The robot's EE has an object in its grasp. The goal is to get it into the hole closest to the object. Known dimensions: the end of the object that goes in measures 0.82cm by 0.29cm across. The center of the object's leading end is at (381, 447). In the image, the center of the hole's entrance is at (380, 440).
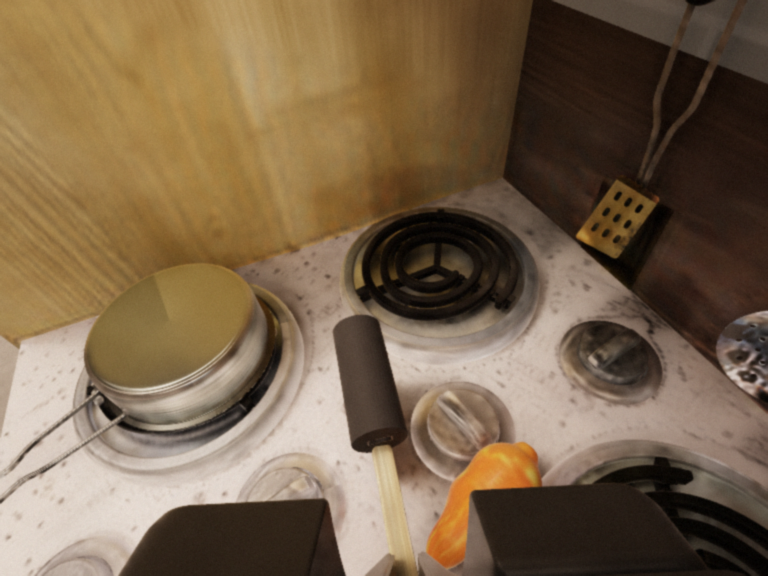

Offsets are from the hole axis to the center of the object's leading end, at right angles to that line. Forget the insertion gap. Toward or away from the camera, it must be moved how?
Toward the camera
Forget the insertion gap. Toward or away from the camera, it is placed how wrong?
Too far away from the camera
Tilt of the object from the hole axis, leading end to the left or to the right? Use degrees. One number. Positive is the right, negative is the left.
1
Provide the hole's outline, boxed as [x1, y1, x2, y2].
[368, 436, 391, 445]
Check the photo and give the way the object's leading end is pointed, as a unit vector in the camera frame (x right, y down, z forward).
[-0.20, -0.74, 0.65]
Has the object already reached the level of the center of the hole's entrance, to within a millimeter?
yes
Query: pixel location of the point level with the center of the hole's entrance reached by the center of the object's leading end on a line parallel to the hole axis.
(380, 445)
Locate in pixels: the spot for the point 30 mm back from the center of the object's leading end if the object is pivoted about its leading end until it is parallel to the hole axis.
(398, 529)
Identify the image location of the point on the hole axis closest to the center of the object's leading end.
(380, 442)
